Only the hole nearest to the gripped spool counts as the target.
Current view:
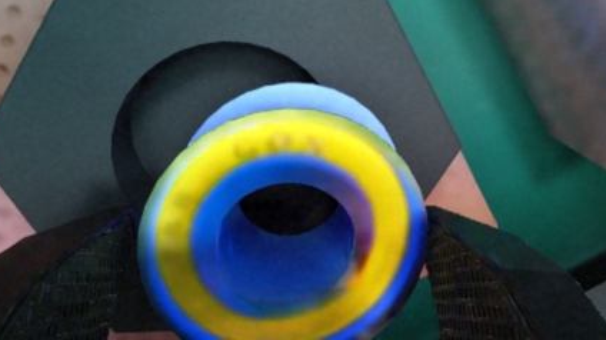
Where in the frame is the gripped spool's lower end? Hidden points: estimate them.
[290, 187]
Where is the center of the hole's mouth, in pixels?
[227, 150]
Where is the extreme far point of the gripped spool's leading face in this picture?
[285, 286]
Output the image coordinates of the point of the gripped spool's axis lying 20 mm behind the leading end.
[295, 251]
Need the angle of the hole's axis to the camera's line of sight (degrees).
26 degrees
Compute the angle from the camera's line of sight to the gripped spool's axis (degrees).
28 degrees
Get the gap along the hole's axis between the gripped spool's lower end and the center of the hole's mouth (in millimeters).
1.7 mm
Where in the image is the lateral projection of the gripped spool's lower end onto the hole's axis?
[226, 154]
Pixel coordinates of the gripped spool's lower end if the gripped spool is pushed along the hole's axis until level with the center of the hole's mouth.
[289, 182]
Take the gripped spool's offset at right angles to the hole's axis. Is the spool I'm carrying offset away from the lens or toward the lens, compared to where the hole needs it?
It's offset away from the lens.
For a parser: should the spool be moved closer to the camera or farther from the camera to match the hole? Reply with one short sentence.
It should be moved closer to the camera.
